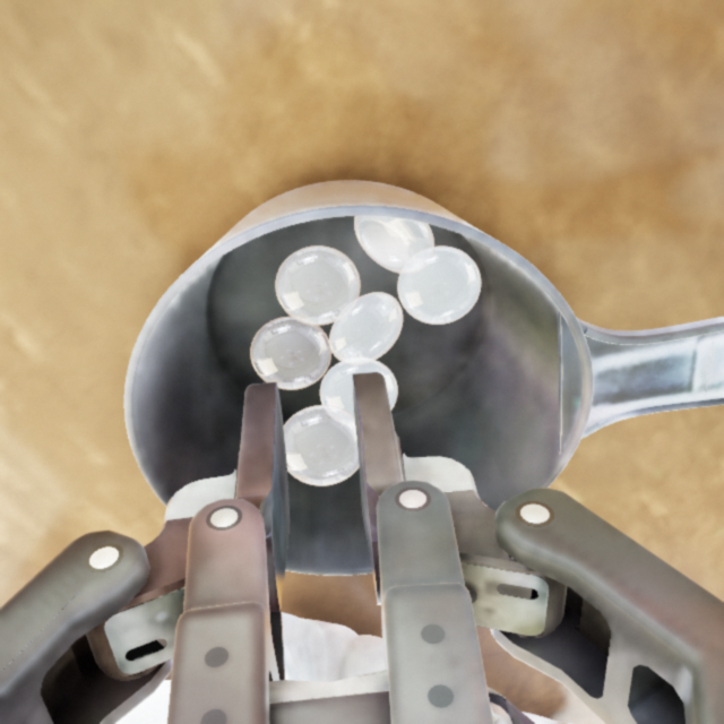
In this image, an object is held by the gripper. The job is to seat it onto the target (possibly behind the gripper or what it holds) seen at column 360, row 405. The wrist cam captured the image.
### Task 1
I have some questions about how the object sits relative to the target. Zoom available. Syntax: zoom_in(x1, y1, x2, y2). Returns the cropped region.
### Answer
zoom_in(210, 320, 410, 520)
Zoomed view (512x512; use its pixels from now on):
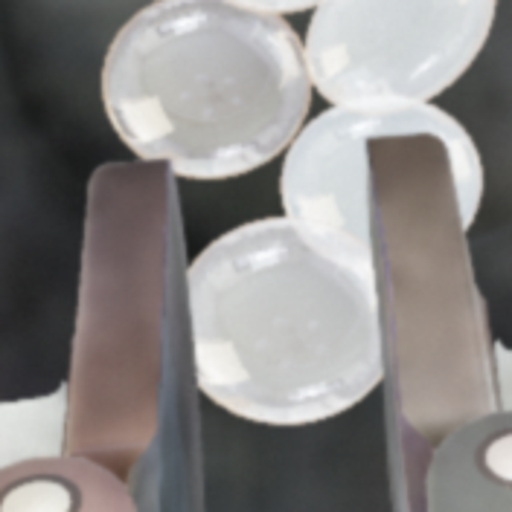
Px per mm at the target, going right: 10.7
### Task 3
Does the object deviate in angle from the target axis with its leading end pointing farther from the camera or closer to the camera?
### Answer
Farther
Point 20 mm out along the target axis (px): [402, 352]
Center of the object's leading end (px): [287, 301]
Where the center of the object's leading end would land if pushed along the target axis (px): [281, 193]
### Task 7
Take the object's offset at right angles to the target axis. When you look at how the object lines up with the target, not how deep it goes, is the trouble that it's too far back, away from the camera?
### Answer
No
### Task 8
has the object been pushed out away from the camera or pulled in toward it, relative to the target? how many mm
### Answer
pulled in toward the camera, 3.9 mm
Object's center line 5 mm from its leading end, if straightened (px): [288, 337]
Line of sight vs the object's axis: 30.6°
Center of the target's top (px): [386, 218]
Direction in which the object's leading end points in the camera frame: [-0.07, -0.43, 0.90]
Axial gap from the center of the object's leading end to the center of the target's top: 16.3 mm
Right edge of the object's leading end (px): [391, 291]
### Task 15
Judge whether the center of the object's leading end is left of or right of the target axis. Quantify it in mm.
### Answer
Left, 9.5 mm
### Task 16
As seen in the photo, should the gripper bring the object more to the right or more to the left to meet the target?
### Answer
It should bring it more to the right.
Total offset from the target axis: 10.2 mm
